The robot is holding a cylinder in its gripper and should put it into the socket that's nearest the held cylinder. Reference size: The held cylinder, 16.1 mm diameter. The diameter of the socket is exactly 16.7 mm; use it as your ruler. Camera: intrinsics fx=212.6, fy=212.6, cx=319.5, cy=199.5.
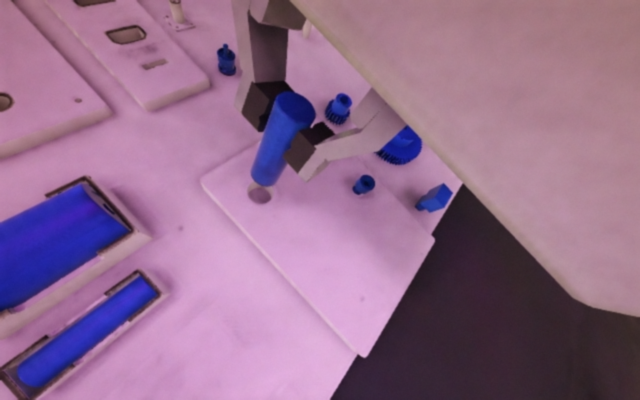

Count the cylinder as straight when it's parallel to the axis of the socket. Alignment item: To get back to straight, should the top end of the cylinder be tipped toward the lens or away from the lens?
The top end should be tipped 8.0° toward the lens.
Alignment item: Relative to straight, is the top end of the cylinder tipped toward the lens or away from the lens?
The top end is tipped 8.0° away from the lens.
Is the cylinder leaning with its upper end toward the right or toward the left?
Its upper end is leaning toward the right.
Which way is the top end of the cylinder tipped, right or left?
It's tipped right.
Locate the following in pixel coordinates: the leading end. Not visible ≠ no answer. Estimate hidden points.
(264, 174)
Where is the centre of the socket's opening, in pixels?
(260, 191)
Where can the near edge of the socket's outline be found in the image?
(258, 203)
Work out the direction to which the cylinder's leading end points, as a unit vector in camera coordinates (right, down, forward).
[-0.45, 0.42, 0.79]
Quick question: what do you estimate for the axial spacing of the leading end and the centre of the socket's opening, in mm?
26.0
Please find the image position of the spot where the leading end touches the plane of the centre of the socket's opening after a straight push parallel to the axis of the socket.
(261, 191)
